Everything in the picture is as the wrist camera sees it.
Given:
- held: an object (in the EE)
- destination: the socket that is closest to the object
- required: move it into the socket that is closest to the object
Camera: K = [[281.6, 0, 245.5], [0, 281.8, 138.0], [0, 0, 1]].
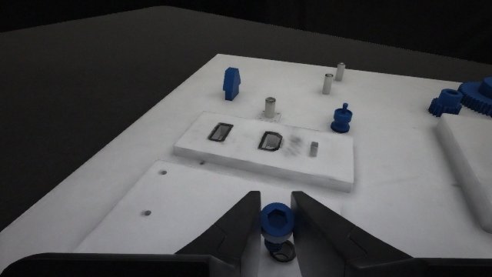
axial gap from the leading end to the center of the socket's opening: 4 mm
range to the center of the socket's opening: 13.4 cm
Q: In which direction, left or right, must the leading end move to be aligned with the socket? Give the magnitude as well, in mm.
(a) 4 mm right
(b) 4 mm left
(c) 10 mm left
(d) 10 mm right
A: a
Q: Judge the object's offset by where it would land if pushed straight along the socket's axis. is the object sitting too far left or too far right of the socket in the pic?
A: too far left
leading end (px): (273, 242)
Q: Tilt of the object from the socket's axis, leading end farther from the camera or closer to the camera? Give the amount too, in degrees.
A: 18.8° farther
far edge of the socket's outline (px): (283, 241)
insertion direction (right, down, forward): [-0.02, 0.82, 0.57]
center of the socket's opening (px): (282, 250)
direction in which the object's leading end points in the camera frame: [0.03, 0.60, 0.80]
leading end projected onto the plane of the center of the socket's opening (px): (272, 248)
